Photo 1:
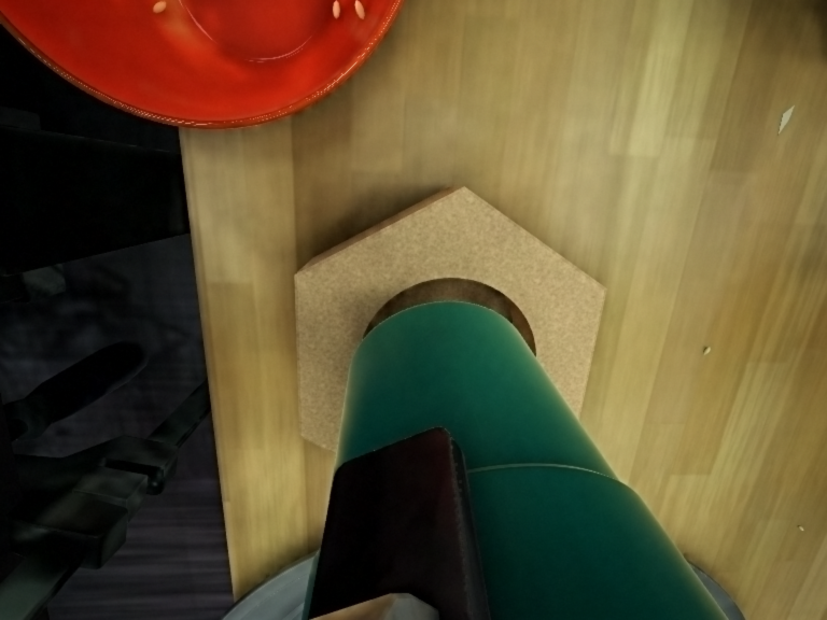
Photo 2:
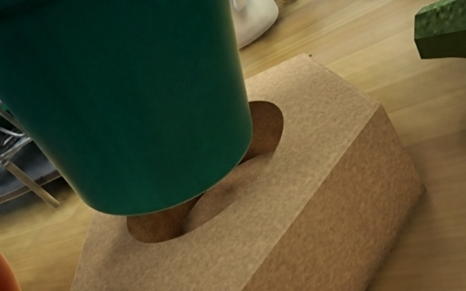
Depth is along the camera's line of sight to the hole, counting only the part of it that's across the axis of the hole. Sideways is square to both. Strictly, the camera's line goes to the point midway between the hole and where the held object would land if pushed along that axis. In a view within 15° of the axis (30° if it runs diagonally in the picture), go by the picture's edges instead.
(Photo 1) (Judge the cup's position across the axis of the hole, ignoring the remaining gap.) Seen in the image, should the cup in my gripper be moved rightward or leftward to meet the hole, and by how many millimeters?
Rightward, 3.8 mm
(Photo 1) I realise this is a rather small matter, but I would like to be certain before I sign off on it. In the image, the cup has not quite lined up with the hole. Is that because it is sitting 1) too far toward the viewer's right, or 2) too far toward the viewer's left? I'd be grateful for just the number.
2
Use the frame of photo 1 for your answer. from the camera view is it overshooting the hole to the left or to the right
to the left
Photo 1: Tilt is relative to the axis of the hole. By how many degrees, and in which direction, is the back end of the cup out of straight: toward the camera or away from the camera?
19°, away from the camera
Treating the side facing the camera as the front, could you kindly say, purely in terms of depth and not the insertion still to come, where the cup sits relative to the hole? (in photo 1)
In front of it
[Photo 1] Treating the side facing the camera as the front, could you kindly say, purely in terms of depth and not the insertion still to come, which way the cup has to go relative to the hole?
Toward the back
